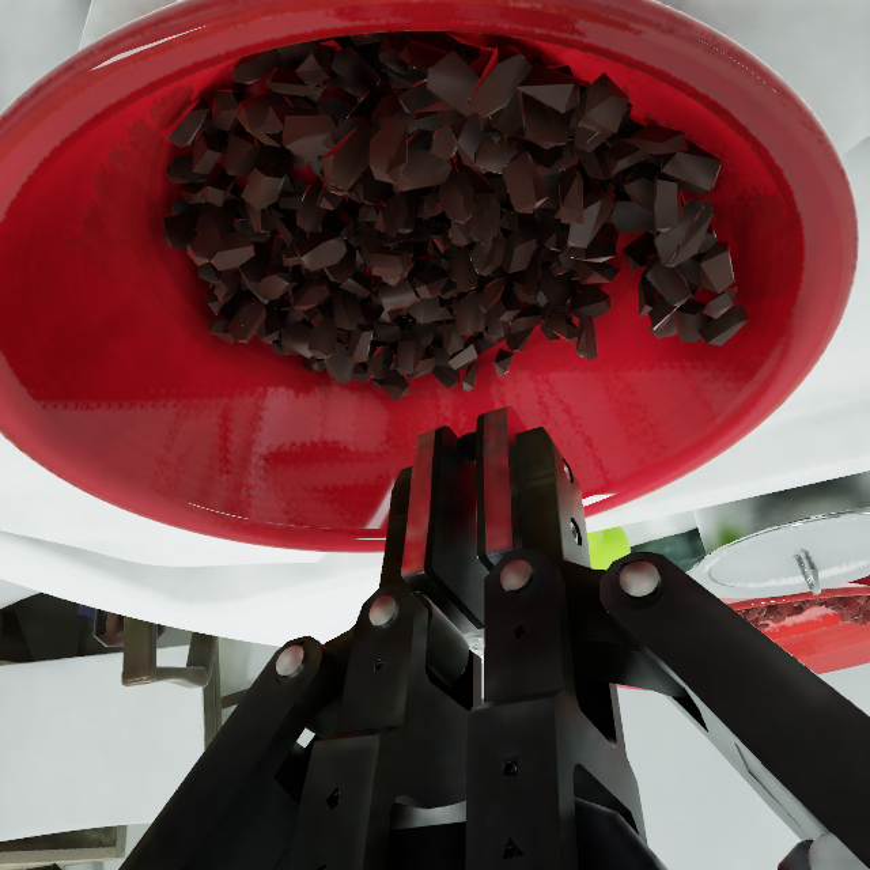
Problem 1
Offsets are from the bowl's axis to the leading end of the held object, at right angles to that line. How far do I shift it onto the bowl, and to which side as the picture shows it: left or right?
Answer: 11.2 mm to the left
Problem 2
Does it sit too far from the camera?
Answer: Yes.
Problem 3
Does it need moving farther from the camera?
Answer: No.
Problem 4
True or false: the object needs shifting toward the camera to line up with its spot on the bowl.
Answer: True
